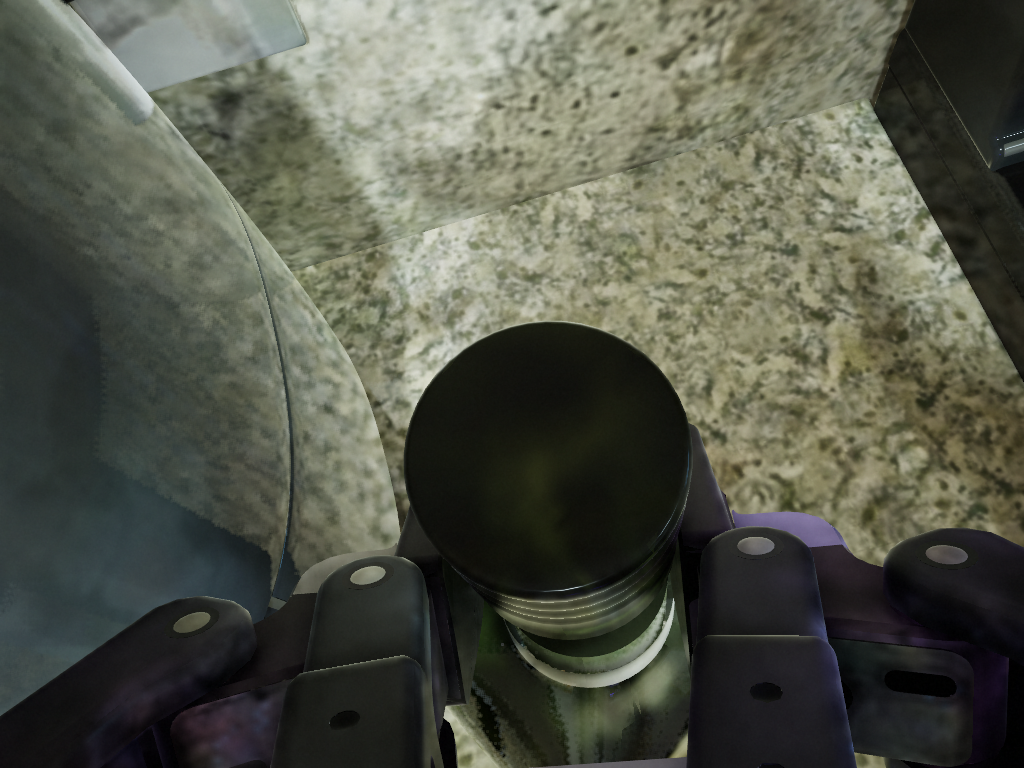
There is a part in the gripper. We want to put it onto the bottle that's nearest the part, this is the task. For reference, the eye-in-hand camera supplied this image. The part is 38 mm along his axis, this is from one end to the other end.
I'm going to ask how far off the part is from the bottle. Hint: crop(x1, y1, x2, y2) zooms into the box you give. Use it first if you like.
crop(400, 330, 800, 730)
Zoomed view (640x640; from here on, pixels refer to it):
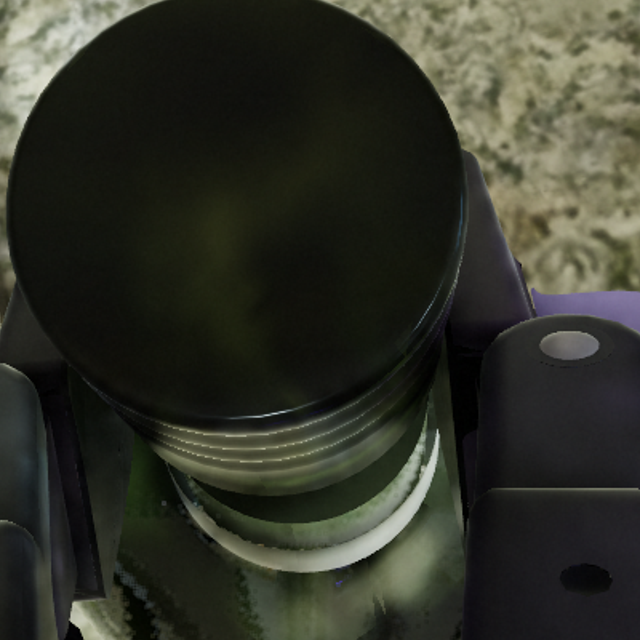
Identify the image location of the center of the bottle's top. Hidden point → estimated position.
(290, 383)
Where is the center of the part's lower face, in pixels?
(268, 318)
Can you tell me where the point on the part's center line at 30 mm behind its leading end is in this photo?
(241, 224)
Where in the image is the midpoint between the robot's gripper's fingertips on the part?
(268, 264)
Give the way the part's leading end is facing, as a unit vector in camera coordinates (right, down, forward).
[0.12, 0.36, 0.93]
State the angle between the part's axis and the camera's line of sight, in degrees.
13°
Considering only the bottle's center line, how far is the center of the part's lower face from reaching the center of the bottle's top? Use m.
Unclear when looking along the axis: roughly 0.016 to 0.032 m. A look from the side would help.
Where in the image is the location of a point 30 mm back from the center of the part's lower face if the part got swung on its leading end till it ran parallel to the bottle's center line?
(245, 215)
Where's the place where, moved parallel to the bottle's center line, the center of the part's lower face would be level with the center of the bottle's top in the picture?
(279, 366)
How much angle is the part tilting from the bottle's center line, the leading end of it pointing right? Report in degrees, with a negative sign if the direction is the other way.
+1
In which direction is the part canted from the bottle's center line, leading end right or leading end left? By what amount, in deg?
right, 1°
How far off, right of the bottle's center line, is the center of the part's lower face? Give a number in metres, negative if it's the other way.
-0.001
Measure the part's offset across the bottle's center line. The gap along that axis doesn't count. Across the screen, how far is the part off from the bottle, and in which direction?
1 mm to the left
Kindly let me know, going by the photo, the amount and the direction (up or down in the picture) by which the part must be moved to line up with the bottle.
Down, 2 mm
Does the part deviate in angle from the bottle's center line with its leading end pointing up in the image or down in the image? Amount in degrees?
up, 1°
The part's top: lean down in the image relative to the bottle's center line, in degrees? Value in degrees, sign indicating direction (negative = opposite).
+1
